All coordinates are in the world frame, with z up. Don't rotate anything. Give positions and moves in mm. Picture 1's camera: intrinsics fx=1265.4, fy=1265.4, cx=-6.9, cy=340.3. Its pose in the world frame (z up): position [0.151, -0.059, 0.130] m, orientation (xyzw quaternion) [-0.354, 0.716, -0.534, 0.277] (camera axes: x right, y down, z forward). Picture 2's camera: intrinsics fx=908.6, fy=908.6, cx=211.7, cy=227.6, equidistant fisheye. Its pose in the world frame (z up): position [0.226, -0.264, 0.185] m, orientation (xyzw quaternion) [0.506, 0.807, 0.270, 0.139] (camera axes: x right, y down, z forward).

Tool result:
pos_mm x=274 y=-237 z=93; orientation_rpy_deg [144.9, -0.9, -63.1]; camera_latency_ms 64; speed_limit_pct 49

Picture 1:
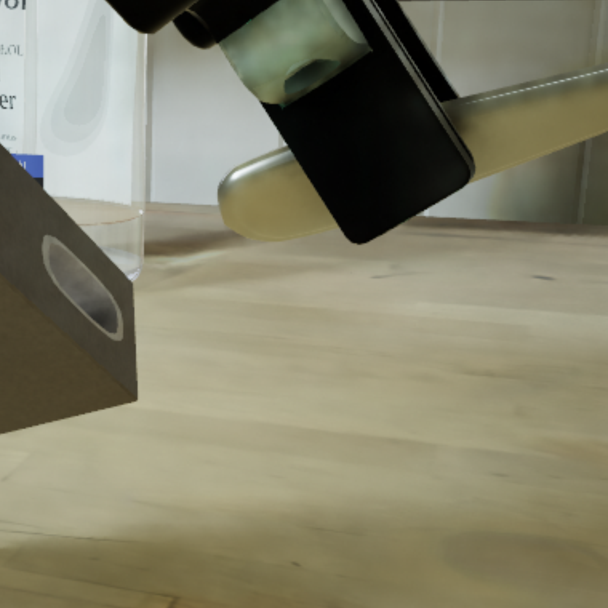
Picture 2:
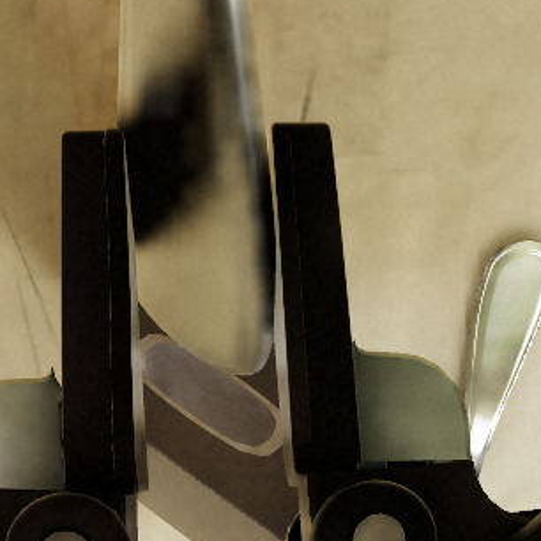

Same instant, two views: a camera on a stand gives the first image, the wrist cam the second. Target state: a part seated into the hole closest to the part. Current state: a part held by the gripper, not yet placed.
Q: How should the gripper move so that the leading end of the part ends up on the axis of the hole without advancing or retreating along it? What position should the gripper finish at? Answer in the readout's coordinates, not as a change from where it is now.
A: x=272 y=-238 z=88
